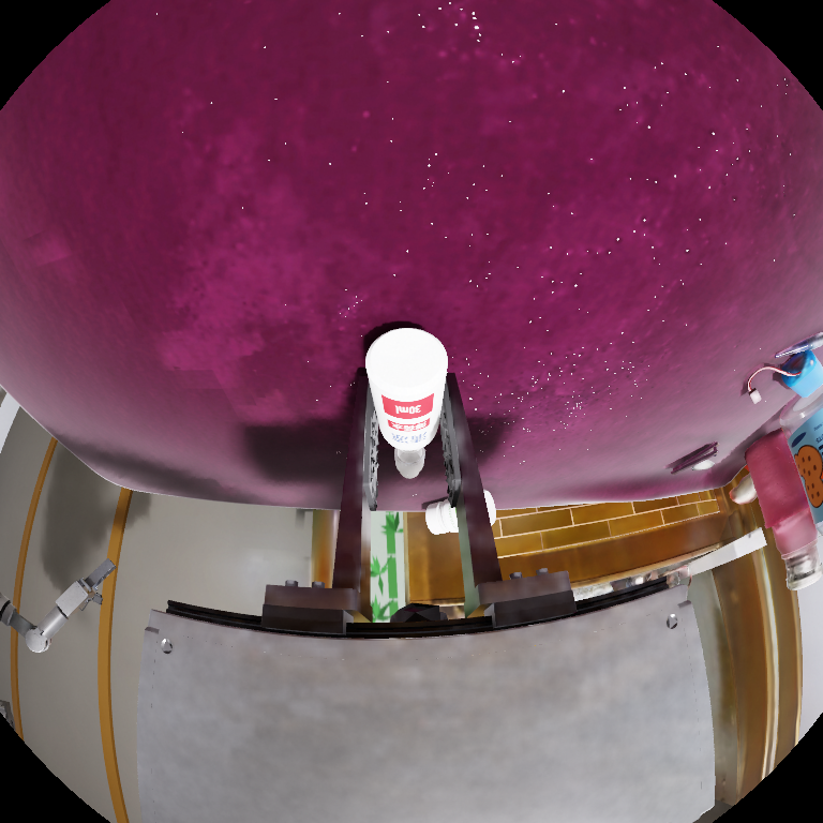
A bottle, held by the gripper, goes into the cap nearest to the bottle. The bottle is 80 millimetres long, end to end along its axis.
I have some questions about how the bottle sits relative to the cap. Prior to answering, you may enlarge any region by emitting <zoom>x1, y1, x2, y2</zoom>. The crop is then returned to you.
<zoom>330, 370, 450, 490</zoom>
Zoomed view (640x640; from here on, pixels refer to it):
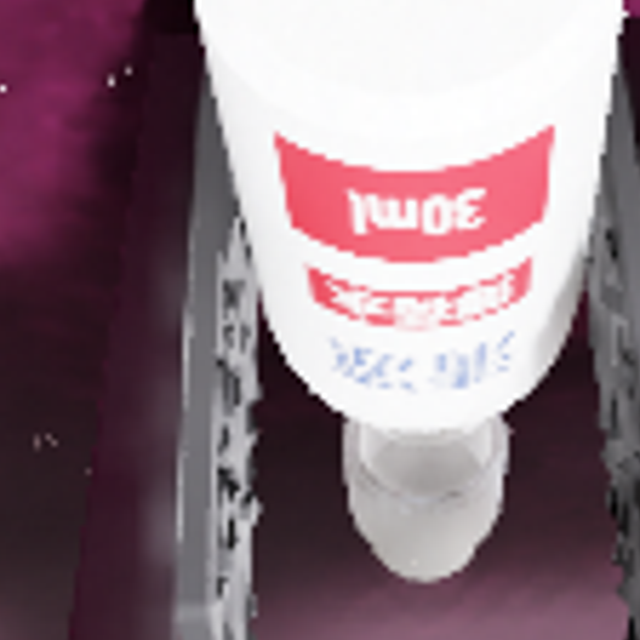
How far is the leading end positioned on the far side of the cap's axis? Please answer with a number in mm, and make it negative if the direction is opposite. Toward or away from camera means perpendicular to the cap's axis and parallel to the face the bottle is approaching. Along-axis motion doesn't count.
-3.4
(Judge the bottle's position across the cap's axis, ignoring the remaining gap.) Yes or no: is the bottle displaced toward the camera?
Yes
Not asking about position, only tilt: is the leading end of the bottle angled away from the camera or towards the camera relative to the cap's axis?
Away
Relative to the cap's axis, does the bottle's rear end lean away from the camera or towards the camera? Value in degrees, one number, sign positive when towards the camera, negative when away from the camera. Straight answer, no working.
7
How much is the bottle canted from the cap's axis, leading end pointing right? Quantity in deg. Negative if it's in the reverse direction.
1
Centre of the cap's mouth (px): [425, 436]
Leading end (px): [425, 381]
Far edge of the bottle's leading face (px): [425, 316]
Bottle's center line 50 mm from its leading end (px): [416, 150]
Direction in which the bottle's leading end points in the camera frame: [0.01, 0.44, 0.90]
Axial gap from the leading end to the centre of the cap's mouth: 19.8 mm
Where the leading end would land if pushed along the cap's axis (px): [424, 464]
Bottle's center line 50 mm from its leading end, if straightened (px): [428, 86]
